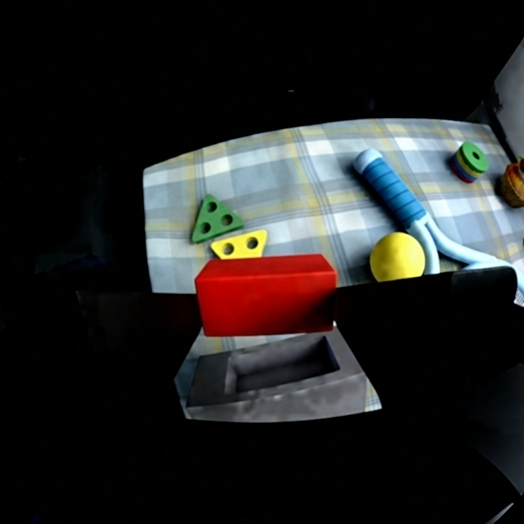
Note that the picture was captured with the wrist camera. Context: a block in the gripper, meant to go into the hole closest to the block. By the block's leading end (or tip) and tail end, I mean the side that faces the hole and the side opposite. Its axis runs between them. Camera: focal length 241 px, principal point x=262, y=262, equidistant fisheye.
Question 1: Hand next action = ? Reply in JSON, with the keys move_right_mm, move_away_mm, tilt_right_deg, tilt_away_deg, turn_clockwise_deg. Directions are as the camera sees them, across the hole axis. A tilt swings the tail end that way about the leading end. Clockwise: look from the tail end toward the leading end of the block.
{"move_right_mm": -1.0, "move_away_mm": 4.2, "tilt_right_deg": -10, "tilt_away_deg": 1, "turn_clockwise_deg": -3}
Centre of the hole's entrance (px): x=279, y=364
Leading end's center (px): x=268, y=320
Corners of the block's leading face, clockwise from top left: x=215, y=309, x=321, y=303, x=333, y=332, x=204, y=338
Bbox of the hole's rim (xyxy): [224, 335, 341, 394]
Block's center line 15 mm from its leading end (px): x=266, y=293
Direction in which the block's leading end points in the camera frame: [0.06, 0.95, 0.29]
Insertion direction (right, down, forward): [0.24, 0.92, 0.30]
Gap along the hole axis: 34.1 mm
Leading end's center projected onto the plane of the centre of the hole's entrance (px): x=282, y=368
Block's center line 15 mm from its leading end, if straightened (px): x=261, y=294
